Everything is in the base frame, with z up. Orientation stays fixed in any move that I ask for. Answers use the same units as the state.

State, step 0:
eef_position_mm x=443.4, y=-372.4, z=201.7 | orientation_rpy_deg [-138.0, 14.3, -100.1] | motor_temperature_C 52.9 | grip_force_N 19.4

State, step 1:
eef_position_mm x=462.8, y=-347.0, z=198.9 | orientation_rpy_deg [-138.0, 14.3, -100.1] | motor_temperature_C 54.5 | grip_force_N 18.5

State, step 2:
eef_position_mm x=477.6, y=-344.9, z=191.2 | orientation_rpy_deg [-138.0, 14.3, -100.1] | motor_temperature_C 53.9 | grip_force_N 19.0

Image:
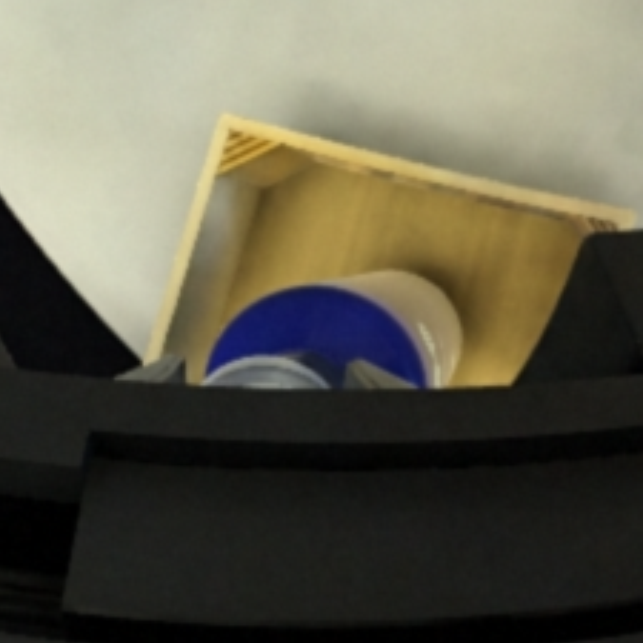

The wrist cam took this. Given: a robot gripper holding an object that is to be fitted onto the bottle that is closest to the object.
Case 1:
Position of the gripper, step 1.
x=462.8, y=-347.0, z=198.9

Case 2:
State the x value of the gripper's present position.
477.6 mm

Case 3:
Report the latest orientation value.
[-138.0, 14.3, -100.1]

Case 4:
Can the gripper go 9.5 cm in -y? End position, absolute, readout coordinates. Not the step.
x=477.6, y=-439.9, z=191.2
